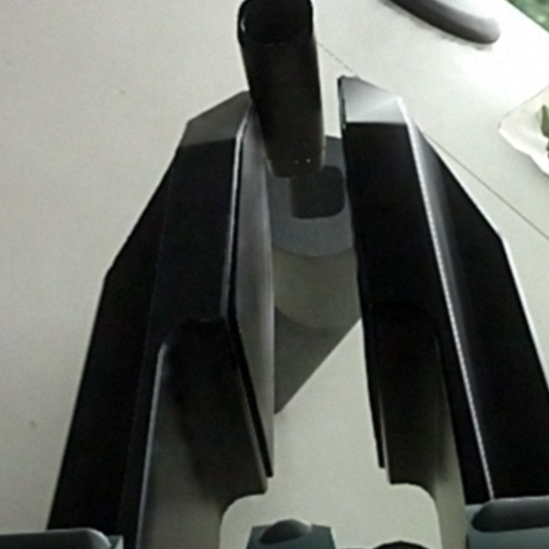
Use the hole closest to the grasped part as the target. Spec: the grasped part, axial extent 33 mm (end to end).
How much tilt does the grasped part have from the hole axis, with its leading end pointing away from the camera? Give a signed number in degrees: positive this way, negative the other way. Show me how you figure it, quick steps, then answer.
If it were straight, the grasped part would be seen about 34° from end-on
It's seen about 33° from end-on
Its back end leans 34 - 33 = 1° toward the camera, so its leading end points away from the camera
Answer: 1
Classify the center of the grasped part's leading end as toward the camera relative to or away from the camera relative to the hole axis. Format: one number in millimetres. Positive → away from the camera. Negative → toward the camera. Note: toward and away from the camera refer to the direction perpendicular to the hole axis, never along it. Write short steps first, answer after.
Leading end at [296, 154], hole at [315, 191]
Gap along the axis ≈ 17.2 mm
Pushed straight in, it lands at [303, 206]
Its miss has a component of 13.3 px toward the camera
Scale that way ≈ 4.68 px/mm
Offset = 13.3 / 4.68 = 2.8 mm
Answer: -2.8
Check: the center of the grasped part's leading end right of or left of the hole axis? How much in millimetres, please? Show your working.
Leading end at [296, 154], hole at [315, 191]
Gap along the axis ≈ 17.2 mm
Pushed straight in, it lands at [303, 206]
Its miss has a component of 14.3 px left
Scale that way ≈ 5.35 px/mm
Offset = 14.3 / 5.35 = 2.7 mm
Answer: 2.7 mm left
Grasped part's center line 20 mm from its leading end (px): [285, 79]
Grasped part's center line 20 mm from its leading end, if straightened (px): [286, 77]
